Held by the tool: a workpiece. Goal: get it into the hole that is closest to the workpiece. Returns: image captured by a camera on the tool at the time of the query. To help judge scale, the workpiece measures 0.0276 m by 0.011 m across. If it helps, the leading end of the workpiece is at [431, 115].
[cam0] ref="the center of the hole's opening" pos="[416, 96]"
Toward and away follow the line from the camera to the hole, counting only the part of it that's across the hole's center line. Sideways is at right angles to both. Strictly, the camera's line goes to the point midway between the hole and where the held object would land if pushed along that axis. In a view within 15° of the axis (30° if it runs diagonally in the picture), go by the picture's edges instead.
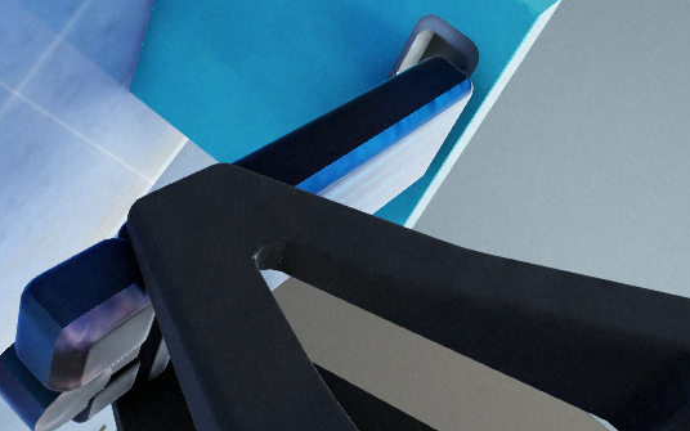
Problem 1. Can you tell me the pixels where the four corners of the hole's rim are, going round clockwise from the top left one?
[423, 23], [473, 59], [410, 162], [366, 129]
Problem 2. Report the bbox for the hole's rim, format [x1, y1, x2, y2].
[366, 23, 473, 162]
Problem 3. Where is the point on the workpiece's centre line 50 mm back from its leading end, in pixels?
[252, 232]
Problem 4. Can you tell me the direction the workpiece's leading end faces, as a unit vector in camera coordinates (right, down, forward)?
[0.52, -0.36, 0.77]
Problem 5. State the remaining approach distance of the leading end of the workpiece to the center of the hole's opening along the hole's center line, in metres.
0.003 m
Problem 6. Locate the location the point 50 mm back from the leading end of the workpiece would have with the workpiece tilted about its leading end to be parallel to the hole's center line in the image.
[282, 240]
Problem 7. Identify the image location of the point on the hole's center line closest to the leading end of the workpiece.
[410, 100]
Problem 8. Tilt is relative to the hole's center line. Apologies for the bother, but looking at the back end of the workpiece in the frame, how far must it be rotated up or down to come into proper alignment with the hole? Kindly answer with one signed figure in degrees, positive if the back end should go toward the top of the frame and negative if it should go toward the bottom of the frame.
-4°
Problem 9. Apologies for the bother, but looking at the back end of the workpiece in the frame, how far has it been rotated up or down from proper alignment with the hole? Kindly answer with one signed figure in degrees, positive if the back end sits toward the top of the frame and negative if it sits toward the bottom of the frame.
+4°
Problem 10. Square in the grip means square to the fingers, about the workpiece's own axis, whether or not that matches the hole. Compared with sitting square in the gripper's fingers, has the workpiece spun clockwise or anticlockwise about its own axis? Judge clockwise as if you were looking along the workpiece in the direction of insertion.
clockwise
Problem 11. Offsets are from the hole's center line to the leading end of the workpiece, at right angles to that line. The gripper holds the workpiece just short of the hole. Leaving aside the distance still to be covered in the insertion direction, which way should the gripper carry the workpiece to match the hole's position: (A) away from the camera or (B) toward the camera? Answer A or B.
A
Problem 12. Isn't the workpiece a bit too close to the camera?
Yes
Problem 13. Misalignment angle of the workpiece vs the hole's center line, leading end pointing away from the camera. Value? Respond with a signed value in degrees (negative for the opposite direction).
-5
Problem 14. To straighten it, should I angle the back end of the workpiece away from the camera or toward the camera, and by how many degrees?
Toward the camera, 5 degrees
